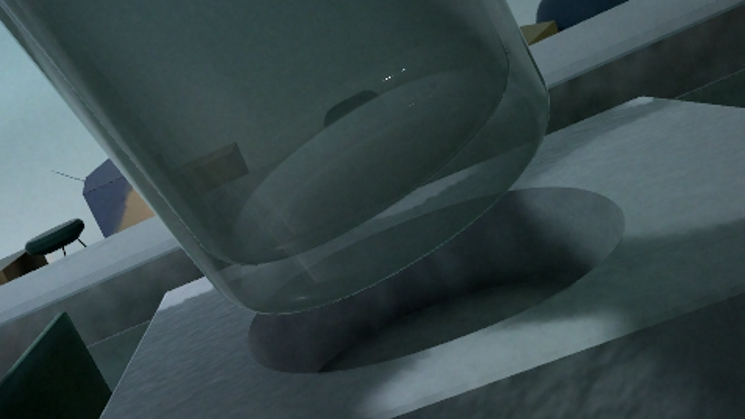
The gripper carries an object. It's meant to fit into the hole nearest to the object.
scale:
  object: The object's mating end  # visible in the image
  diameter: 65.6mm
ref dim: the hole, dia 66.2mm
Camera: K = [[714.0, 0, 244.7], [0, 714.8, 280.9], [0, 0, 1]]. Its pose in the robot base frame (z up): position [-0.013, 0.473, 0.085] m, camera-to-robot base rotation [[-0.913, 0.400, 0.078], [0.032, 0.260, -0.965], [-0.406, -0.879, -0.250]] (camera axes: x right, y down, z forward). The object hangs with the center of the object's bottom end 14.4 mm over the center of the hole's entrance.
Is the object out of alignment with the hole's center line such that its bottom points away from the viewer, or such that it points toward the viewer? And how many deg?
Away, 11 degrees
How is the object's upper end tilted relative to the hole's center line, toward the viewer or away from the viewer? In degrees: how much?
Toward, 11 degrees
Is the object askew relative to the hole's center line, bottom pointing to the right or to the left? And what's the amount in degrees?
Right, 10 degrees
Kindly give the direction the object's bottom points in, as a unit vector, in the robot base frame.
[-0.20, -0.17, -0.97]
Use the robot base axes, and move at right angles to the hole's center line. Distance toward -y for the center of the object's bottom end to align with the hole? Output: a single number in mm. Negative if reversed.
-6.3
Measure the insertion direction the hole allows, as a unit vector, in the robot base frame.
[0.00, 0.00, -1.00]
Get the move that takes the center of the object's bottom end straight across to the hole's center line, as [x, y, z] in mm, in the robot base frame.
[-1.4, 6.3, 0.0]
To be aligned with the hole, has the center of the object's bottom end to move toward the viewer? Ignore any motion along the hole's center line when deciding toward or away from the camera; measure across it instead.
Yes
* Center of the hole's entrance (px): (417, 268)
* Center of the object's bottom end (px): (373, 193)
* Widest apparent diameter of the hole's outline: 398 px
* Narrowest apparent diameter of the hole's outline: 128 px
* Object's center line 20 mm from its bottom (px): (315, 102)
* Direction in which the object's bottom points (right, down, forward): [0.57, 0.73, 0.39]
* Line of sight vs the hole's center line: 71 degrees
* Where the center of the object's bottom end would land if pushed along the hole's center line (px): (401, 263)
